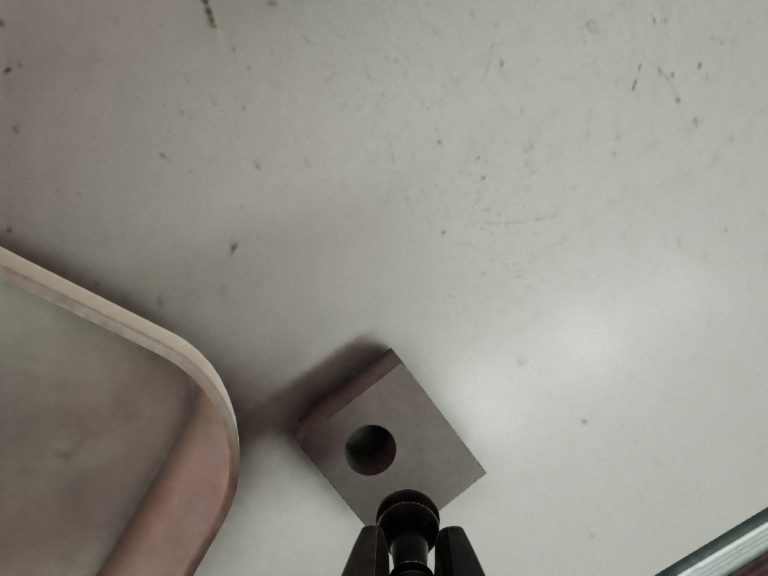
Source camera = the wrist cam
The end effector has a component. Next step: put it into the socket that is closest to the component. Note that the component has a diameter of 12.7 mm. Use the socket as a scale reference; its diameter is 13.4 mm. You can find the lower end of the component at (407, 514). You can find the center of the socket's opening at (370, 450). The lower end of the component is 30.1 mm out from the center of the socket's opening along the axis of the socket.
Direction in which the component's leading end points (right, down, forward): [0.00, -0.26, 0.97]
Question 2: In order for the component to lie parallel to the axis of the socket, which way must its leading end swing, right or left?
Left
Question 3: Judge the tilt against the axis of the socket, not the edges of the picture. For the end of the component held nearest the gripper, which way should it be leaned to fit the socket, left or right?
right
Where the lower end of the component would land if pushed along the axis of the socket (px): (385, 456)
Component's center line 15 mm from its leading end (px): (411, 573)
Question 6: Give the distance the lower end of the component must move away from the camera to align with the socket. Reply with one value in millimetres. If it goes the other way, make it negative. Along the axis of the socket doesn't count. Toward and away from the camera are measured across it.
-3.0
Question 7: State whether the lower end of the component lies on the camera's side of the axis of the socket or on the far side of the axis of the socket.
Far side
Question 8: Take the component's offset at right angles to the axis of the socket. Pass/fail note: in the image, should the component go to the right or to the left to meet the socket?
To the left
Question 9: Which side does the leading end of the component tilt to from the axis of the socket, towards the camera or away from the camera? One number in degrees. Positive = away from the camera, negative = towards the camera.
-8
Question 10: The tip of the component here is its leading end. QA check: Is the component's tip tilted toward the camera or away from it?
The tip is tilted 8° toward the camera.
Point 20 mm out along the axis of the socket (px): (381, 484)
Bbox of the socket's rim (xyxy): [344, 424, 396, 475]
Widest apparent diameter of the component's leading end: 63 px
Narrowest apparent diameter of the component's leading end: 54 px
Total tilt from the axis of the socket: 13°
